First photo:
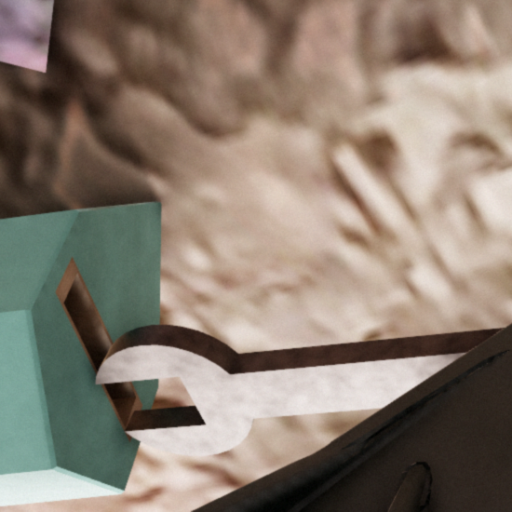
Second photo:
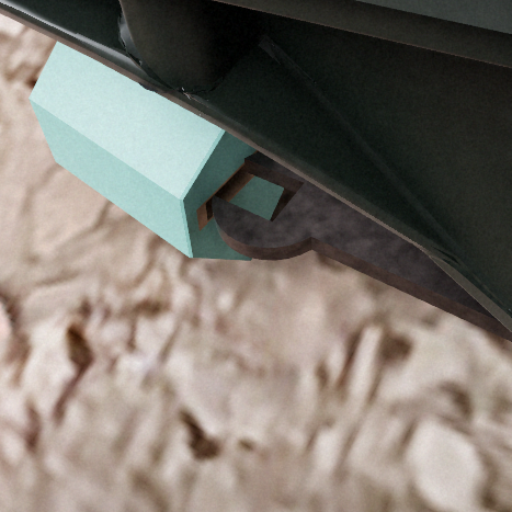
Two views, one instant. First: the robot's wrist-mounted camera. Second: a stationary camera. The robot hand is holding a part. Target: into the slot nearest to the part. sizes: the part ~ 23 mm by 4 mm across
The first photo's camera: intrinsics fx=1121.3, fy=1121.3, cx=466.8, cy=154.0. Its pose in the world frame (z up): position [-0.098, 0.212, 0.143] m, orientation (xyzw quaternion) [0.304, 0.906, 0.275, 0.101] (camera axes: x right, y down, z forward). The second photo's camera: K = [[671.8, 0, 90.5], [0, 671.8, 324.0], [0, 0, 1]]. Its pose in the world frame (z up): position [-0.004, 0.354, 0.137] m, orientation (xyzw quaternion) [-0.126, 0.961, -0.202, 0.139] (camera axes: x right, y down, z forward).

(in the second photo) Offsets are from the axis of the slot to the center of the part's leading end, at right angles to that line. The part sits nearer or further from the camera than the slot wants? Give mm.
Nearer, 5.7 mm.

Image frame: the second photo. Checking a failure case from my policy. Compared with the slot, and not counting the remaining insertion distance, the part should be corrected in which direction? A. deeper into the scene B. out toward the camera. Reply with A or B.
A

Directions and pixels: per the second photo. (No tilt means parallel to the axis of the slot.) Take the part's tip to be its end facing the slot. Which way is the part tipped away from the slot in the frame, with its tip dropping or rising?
dropping

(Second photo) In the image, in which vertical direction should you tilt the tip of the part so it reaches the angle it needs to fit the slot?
Up

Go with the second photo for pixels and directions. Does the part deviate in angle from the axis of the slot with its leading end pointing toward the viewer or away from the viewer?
away

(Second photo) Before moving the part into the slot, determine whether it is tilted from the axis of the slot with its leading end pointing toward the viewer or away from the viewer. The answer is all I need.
away

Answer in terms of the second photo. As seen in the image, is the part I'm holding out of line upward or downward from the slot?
downward

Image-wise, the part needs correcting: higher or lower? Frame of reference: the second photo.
Higher

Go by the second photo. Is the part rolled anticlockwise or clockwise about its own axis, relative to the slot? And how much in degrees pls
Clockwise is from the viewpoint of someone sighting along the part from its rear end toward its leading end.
0.0 degrees
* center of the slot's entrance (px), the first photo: x=102, y=352
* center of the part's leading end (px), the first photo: x=115, y=397
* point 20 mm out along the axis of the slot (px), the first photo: x=234, y=337
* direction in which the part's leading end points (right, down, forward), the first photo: [-0.96, 0.13, 0.24]
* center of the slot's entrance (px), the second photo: x=248, y=169
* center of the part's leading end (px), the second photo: x=229, y=183
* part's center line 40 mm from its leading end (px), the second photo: x=431, y=270
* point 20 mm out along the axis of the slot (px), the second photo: x=333, y=220
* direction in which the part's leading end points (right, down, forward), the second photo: [-0.71, -0.47, 0.53]
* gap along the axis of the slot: 0.07 cm
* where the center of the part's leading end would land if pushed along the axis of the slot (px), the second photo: x=227, y=181
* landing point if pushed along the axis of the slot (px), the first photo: x=111, y=398
